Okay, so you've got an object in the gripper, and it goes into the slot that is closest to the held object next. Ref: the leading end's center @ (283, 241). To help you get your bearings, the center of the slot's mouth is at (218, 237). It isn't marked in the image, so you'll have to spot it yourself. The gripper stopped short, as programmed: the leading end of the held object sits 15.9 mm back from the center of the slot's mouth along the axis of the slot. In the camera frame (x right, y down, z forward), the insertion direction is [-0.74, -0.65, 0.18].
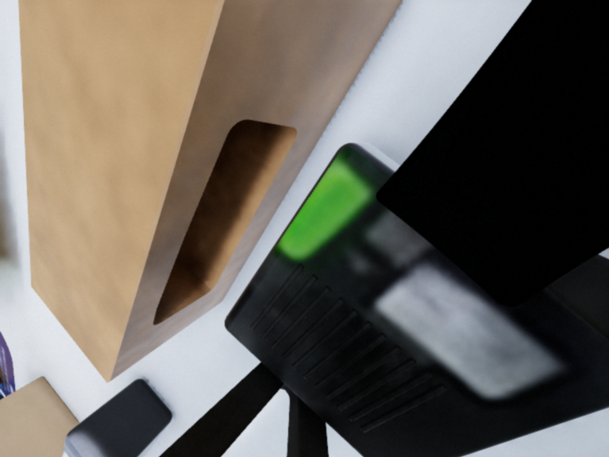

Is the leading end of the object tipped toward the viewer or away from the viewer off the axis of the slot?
Toward
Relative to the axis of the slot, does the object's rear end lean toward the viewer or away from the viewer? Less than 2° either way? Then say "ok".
Away
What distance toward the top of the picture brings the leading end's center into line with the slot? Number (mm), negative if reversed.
-12
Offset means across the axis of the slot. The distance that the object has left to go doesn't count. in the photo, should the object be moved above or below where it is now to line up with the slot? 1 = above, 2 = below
2
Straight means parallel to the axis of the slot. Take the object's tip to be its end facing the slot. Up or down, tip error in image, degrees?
Down 2.2°
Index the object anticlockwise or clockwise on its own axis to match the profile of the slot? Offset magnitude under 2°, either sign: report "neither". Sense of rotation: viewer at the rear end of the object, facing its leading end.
neither
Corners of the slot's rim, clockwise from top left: (231, 116), (300, 128), (212, 289), (148, 330)
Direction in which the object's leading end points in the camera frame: [-0.77, -0.63, 0.12]
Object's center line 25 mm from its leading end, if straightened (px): (347, 299)
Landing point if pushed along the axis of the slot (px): (246, 208)
